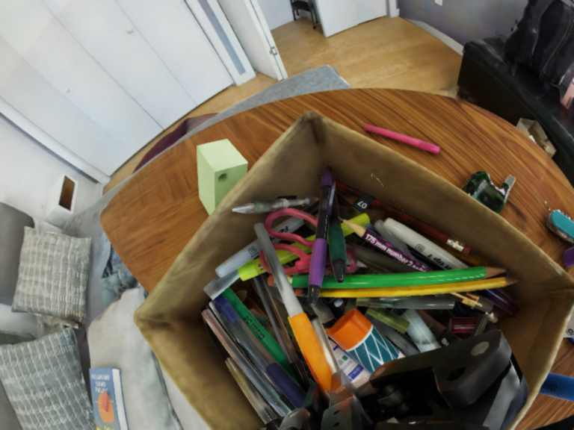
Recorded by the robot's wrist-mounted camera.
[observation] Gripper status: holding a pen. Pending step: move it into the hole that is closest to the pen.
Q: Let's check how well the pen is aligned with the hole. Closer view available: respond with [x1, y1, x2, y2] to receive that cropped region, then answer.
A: [180, 150, 300, 270]
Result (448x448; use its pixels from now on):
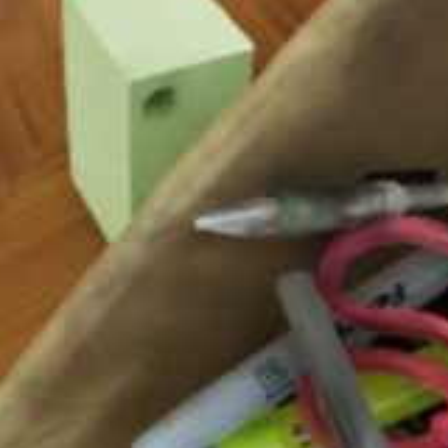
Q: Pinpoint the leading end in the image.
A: (293, 282)
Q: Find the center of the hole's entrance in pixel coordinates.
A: (161, 103)
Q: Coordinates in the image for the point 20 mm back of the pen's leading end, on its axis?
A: (326, 360)
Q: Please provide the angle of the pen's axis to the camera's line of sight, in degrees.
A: 55
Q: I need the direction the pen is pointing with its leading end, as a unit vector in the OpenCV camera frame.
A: [-0.37, -0.74, 0.56]
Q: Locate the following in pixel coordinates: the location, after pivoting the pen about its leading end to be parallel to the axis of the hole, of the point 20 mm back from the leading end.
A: (347, 353)
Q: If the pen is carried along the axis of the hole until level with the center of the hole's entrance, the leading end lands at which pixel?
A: (156, 95)
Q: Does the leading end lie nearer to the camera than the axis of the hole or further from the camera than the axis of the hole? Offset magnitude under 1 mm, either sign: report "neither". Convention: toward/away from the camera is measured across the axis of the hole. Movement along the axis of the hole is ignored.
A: nearer
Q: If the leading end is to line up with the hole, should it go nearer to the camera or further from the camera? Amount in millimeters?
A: 3.2 mm further
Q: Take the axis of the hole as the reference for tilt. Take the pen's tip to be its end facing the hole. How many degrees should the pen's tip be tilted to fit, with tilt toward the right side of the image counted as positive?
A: -12°
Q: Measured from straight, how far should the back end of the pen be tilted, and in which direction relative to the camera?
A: 5°, away from the camera
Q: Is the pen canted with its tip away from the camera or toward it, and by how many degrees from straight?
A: Tip away from the camera, 5°
